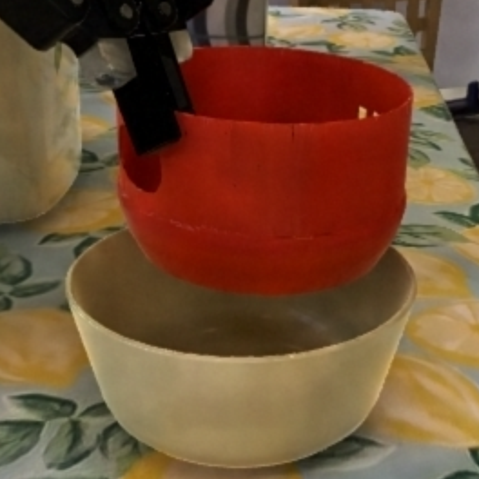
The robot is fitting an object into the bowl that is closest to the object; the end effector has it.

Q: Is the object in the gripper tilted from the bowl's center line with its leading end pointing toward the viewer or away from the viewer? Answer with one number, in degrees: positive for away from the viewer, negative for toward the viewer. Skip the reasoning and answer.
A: 0

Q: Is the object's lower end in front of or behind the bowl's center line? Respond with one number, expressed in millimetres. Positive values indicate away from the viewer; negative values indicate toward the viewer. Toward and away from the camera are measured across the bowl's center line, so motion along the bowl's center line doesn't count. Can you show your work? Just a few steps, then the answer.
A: Leading end at (262, 242), bowl at (243, 273)
Gap along the axis ≈ 2.0 mm
Pushed straight in, it lands at (262, 246)
Its miss has a component of 27.1 px away from the viewer
Scale that way ≈ 0.96 px/mm
Offset = 27.1 / 0.96 = 28.2 mm
So: +28.2

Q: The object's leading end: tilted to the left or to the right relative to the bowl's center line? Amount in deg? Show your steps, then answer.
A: Leading end at (262, 242)
50 mm back along its center line: (264, 128)
If it were straight, that would be at (263, 128)
The difference has a component of 1.6 px to the right
At about 2.42 px/mm, that's 1.6 / 2.42 = 0.7 mm
Its top leans asin(0.7 / 50) = 1° that way, so its leading end points to the left
So: 1° left
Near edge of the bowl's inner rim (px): (241, 357)
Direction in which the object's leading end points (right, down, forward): [-0.05, 0.82, 0.57]
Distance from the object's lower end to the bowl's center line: 29.5 mm
